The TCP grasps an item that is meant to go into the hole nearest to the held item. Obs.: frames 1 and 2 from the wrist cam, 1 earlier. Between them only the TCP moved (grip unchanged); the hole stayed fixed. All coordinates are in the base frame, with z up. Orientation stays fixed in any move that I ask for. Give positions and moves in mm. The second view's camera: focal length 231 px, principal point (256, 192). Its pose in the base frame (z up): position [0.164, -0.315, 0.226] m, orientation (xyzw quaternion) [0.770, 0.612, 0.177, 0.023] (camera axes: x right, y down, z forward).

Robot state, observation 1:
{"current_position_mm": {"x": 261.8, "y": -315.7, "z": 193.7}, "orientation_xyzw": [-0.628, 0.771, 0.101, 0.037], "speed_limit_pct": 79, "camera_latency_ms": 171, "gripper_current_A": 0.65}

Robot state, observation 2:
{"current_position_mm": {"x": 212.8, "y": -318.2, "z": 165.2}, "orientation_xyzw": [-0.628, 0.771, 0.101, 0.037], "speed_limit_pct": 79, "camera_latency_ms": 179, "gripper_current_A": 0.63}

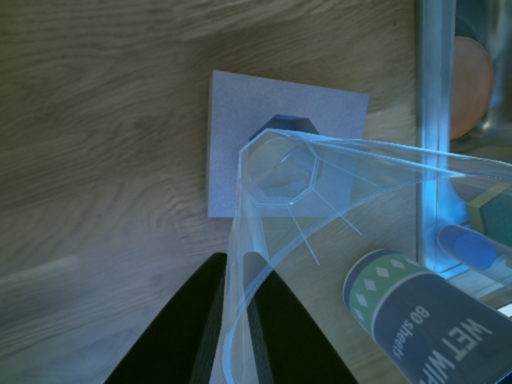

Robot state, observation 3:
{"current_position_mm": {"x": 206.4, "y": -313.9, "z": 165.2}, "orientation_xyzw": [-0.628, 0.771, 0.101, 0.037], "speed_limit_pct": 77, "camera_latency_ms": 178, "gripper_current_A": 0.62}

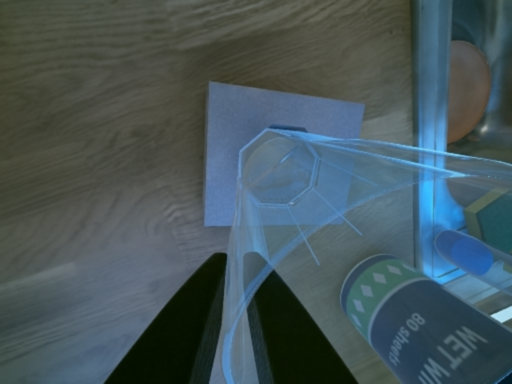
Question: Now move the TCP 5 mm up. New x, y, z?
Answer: {"x": 206.4, "y": -313.9, "z": 170.2}

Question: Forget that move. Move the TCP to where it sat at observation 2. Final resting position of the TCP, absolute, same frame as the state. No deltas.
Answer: {"x": 212.8, "y": -318.2, "z": 165.2}
